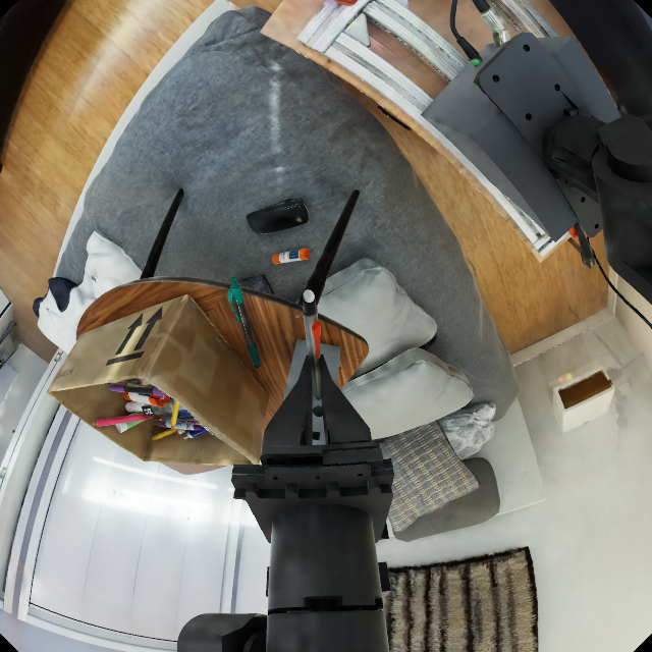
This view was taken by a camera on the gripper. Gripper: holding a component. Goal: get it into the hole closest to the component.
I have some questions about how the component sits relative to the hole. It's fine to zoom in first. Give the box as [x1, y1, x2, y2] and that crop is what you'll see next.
[250, 340, 360, 450]
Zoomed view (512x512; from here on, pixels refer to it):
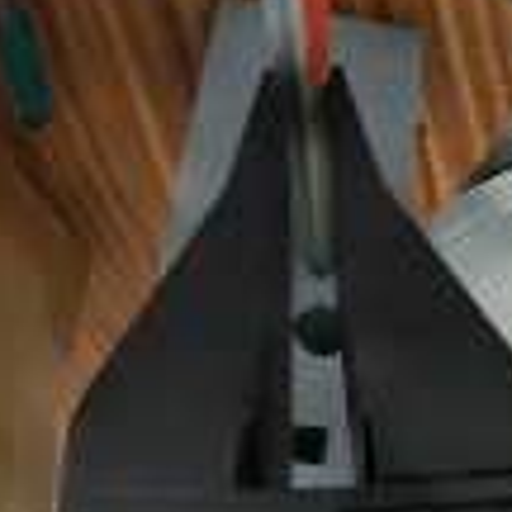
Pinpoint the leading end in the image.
[321, 277]
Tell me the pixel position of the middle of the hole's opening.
[322, 330]
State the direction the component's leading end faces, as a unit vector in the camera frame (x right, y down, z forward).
[0.01, 0.56, 0.83]
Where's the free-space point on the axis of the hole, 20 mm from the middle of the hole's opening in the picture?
[336, 279]
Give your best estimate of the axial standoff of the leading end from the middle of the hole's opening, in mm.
6.7 mm
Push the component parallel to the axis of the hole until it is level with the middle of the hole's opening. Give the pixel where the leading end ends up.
[317, 294]
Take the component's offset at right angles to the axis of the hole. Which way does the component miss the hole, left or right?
left
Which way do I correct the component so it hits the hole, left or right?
right
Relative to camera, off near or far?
Far
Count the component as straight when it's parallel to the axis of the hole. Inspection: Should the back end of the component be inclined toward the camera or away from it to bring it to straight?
The back end should be inclined 13.1° away from the camera.
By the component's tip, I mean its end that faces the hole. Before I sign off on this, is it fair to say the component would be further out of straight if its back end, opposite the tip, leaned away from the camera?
No
